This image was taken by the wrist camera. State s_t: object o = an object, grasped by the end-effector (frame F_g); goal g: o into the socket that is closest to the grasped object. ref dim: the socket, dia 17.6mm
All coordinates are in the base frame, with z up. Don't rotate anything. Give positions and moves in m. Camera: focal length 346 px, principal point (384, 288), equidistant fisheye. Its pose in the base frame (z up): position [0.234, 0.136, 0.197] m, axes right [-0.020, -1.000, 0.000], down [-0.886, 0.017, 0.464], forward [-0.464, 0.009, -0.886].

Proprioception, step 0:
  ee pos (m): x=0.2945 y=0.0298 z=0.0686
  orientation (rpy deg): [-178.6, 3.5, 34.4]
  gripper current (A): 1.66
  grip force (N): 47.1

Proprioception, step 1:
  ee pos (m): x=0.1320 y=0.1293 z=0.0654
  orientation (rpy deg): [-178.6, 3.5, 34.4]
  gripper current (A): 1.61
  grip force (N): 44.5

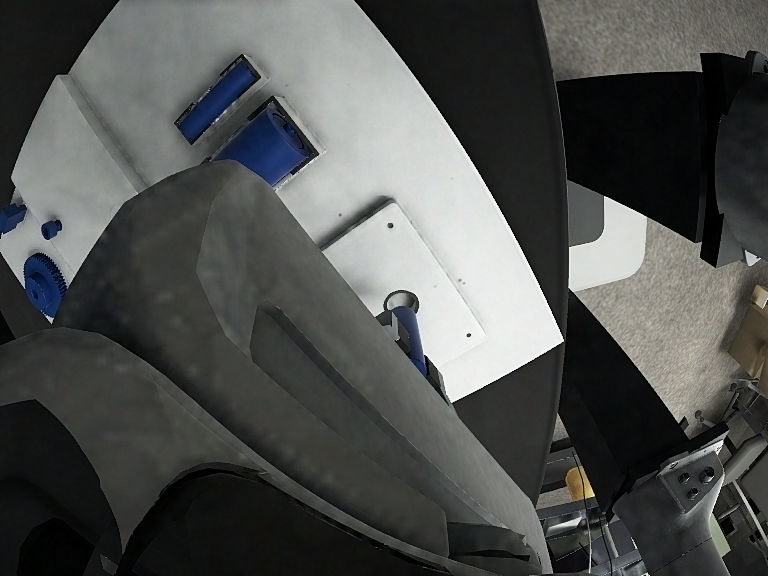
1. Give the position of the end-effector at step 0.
x=0.2945 y=0.0298 z=0.0686
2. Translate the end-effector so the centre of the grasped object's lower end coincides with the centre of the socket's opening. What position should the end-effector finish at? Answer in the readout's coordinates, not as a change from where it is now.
x=0.1274 y=0.1284 z=0.0435
